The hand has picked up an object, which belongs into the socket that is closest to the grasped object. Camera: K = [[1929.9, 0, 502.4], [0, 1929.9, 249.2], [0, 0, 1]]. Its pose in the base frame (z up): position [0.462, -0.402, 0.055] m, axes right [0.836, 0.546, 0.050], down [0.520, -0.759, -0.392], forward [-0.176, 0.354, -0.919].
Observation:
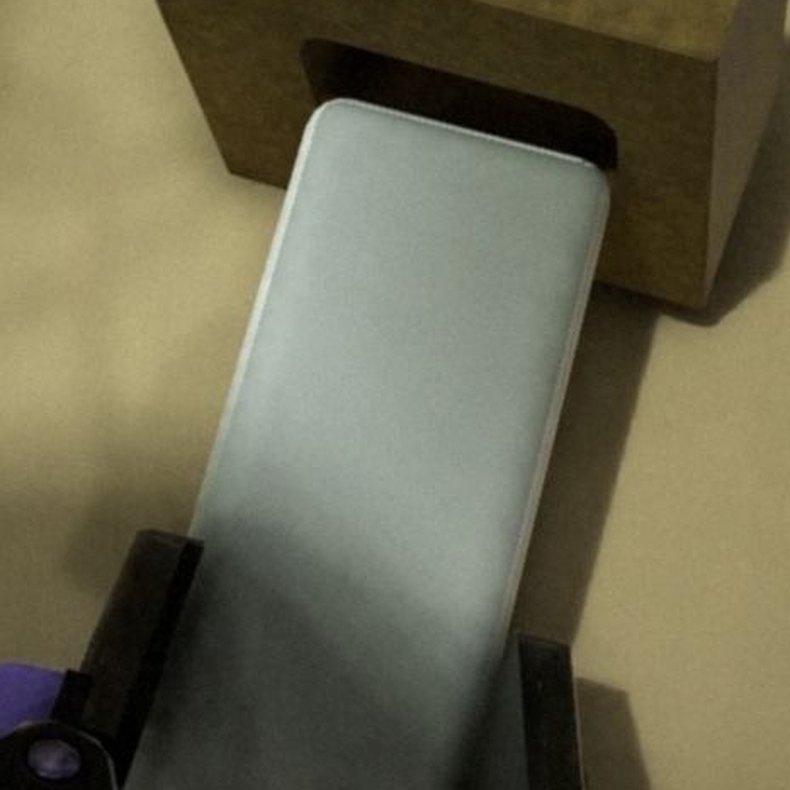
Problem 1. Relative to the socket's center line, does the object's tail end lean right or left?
Right
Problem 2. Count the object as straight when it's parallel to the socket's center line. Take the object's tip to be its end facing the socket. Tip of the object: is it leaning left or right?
Left.
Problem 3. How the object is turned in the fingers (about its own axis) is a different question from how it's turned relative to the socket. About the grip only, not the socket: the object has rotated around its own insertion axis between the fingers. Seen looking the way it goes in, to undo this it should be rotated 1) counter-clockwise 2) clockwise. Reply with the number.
2
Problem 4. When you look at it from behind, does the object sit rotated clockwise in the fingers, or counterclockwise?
counterclockwise
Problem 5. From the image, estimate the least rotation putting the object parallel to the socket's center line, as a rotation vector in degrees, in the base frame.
[-8, -2, -6]
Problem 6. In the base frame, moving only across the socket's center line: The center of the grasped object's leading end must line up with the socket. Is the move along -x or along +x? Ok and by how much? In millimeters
1.7 mm -x
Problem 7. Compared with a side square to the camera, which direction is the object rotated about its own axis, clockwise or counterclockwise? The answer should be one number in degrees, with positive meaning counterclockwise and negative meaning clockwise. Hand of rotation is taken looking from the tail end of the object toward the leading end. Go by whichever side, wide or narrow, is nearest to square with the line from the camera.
+1
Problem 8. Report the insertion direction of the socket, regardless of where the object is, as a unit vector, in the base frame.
[-0.24, 0.97, 0.00]
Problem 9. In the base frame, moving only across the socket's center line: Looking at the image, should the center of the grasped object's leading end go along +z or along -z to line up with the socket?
+z
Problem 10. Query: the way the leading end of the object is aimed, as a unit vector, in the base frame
[-0.33, 0.93, 0.14]
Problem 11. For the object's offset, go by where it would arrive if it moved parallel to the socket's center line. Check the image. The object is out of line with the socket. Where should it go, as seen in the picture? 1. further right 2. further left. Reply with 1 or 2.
2
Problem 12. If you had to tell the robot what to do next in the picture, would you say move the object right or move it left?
I'd say move it left.
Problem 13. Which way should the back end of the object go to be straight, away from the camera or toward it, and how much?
Toward the camera, 7 degrees.
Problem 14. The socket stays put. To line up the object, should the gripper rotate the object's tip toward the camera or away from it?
Rotate the tip 7° away from the camera.
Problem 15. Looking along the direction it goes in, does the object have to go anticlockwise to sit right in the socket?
Yes
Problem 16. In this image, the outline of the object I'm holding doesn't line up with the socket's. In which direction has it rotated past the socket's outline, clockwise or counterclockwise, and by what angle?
Clockwise, 11°.
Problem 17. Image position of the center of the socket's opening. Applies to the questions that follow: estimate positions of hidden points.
(459, 118)
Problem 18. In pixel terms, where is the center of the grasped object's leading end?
(465, 143)
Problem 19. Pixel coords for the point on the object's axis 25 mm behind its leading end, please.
(417, 323)
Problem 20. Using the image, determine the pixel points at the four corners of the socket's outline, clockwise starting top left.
(291, 29), (616, 117), (619, 203), (320, 119)
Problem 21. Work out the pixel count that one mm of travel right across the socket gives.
7.7
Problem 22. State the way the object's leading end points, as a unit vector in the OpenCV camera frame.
[0.24, -0.93, 0.26]
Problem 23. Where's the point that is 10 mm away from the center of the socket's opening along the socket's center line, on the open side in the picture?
(432, 183)
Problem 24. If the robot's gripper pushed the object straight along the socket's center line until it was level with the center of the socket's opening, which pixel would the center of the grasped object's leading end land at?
(471, 127)
